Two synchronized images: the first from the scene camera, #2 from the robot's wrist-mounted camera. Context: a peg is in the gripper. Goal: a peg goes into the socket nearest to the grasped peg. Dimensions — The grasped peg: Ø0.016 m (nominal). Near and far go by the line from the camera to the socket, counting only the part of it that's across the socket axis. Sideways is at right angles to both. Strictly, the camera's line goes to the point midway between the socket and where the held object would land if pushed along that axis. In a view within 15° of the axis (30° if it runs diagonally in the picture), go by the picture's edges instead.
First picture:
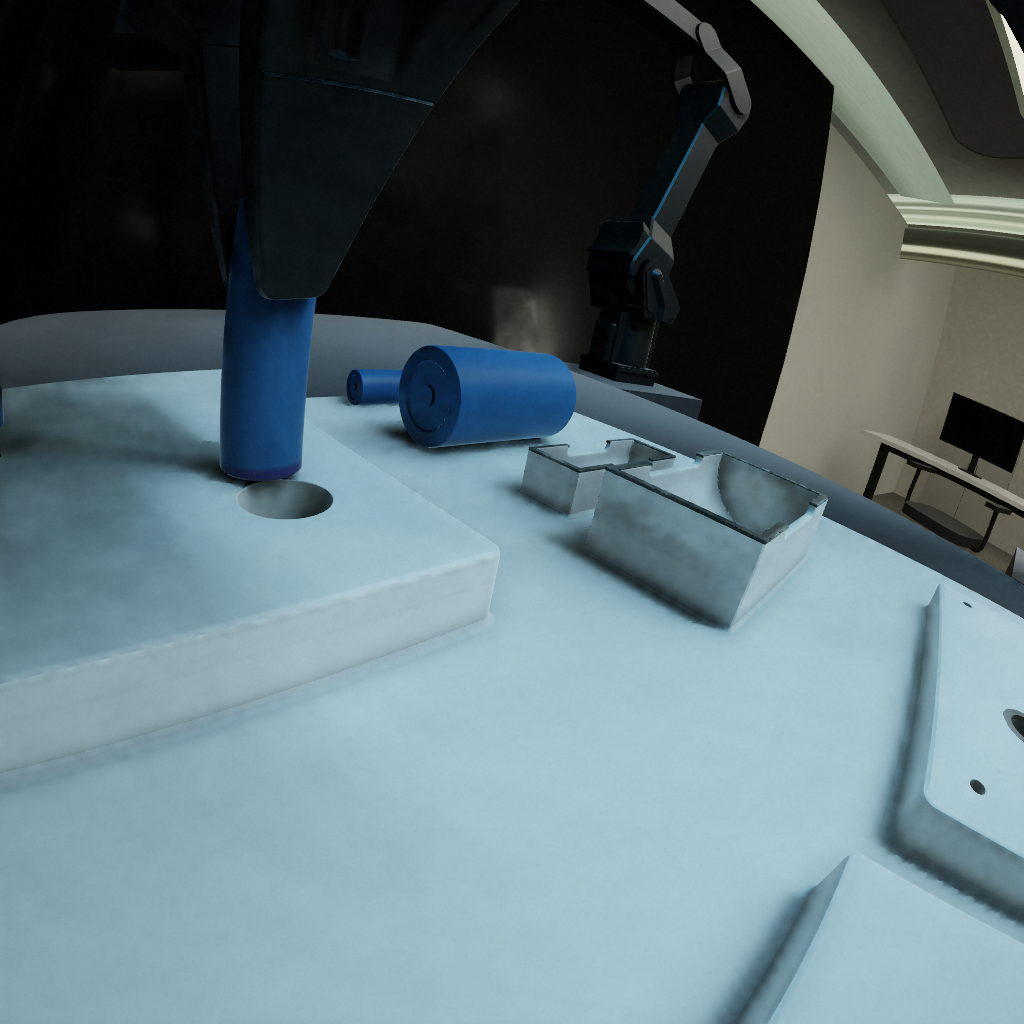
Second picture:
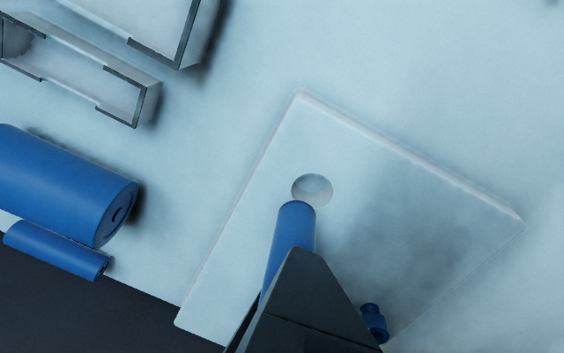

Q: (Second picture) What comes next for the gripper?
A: Shift the peg 5.4 mm right and 11.4 mm closer to the camera. Then slide it straight in.
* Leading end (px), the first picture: (260, 466)
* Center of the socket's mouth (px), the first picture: (285, 497)
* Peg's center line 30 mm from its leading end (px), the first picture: (270, 306)
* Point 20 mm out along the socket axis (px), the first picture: (290, 382)
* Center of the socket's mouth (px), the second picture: (311, 192)
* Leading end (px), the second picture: (297, 215)
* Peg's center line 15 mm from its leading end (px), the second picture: (294, 238)
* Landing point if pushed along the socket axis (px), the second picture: (297, 214)
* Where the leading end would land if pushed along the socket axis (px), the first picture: (260, 472)
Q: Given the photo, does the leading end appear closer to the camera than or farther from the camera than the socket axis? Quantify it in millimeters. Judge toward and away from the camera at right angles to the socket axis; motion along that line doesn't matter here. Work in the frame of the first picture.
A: Farther, 11.7 mm
